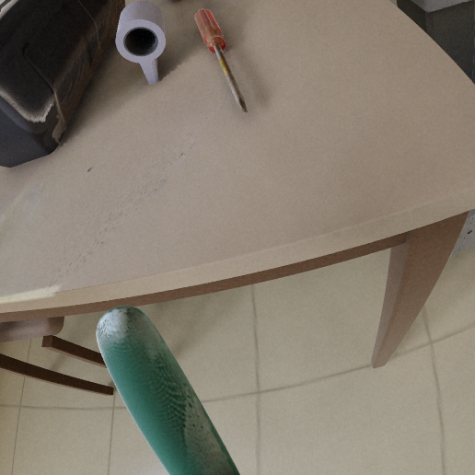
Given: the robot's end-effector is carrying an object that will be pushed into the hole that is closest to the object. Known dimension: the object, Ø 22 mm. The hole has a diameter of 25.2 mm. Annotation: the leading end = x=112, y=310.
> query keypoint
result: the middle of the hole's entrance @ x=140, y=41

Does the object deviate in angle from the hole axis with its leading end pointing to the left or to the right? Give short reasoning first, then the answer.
Leading end at x=112, y=310
50 mm back along its center line: x=182, y=433
If it were straight, that would be at x=108, y=450
The difference has a component of 74.0 px to the right
At about 3.18 px/mm, that's 74.0 / 3.18 = 23.3 mm
Its back end leans asin(23.3 / 50) = 28° that way, so its leading end points to the left
So: left

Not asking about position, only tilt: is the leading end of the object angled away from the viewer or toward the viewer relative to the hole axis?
away

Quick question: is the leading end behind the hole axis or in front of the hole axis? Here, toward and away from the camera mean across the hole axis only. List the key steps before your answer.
Leading end at x=112, y=310, hole at x=140, y=41
Gap along the axis ≈ 220.9 mm
Pushed straight in, it lands at x=132, y=35
Its miss has a component of 6.3 px toward the viewer
Scale that way ≈ 1.09 px/mm
Offset = 6.3 / 1.09 = 5.8 mm
So: in front

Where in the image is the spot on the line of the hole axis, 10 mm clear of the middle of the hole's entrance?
x=140, y=47

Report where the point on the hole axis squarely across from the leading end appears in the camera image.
x=131, y=316
